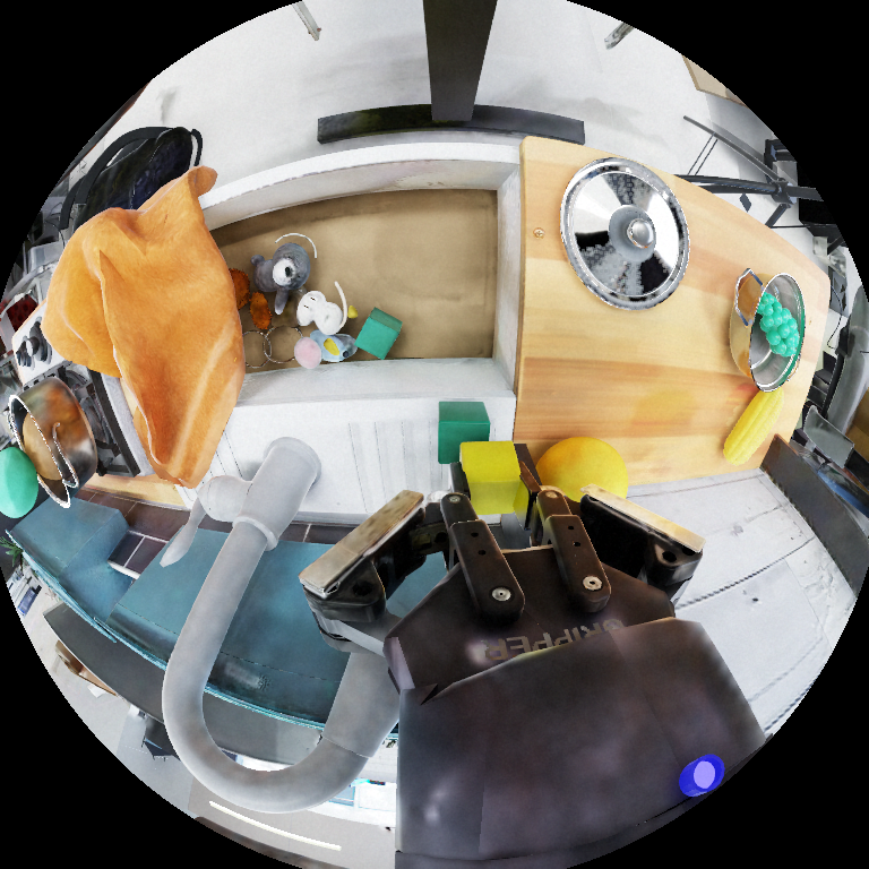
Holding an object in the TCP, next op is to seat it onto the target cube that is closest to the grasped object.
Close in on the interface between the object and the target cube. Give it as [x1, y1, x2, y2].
[400, 380, 560, 540]
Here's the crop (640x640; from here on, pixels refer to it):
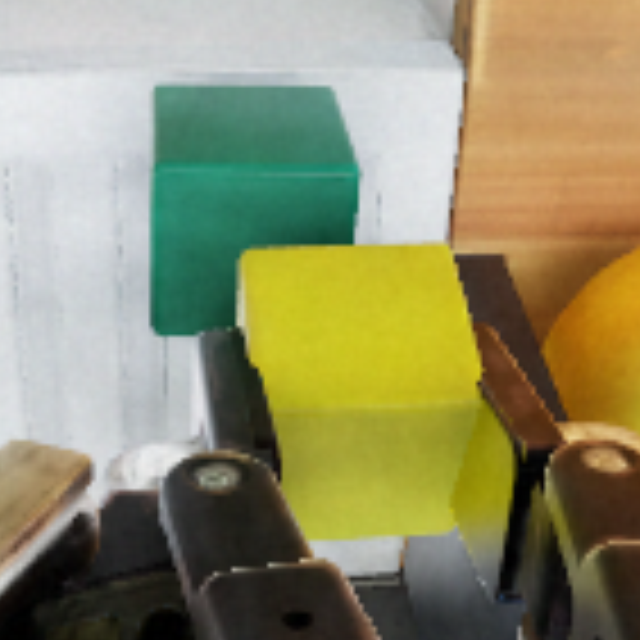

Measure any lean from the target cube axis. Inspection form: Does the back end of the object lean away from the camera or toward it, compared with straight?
The back end leans 10° away from the camera.

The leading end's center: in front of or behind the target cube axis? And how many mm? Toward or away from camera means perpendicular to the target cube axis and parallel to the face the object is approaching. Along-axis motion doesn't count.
8.7 mm behind

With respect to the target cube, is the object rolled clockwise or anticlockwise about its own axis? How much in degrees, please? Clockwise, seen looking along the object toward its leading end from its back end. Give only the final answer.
2° anticlockwise

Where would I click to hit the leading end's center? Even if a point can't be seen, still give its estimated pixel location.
(337, 315)

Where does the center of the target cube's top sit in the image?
(254, 260)

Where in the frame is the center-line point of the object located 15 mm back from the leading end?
(351, 395)

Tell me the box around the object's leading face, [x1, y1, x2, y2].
[234, 236, 450, 387]

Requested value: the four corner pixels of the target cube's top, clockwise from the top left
(152, 169), (365, 172), (345, 341), (150, 341)

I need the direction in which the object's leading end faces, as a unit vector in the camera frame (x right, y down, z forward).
[-0.01, -0.67, 0.75]

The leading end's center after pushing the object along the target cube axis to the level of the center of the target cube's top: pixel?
(333, 295)

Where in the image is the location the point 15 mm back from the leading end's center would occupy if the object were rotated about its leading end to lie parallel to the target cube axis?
(351, 381)
